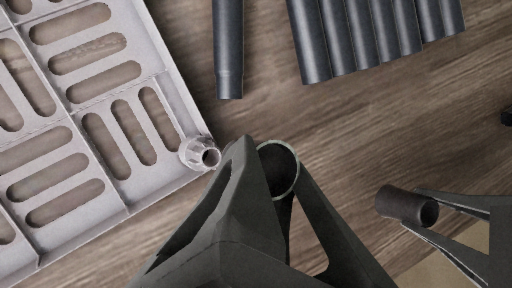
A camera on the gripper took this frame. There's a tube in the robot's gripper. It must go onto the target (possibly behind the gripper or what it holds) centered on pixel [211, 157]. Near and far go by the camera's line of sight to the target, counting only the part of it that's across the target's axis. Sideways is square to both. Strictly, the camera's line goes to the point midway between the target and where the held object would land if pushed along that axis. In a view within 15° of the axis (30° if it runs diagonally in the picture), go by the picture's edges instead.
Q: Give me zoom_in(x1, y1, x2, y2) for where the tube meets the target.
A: zoom_in(160, 110, 300, 250)
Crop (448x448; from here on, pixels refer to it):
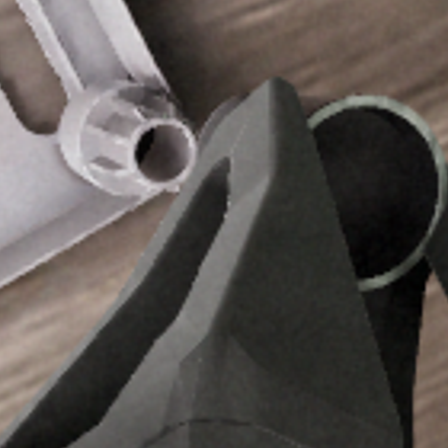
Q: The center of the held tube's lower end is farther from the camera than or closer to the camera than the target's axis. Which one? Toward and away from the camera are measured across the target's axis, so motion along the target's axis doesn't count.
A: Farther
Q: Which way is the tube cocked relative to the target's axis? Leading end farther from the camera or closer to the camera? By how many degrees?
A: Closer, 1°
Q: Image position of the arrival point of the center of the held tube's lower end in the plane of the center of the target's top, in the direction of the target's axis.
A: x=199, y=134
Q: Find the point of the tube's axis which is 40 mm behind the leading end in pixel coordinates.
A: x=363, y=194
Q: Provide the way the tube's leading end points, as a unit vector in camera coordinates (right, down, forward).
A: [-0.42, -0.10, 0.90]
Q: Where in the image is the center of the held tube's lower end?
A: x=255, y=155
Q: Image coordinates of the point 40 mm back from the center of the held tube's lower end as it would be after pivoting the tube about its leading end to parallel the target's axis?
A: x=359, y=194
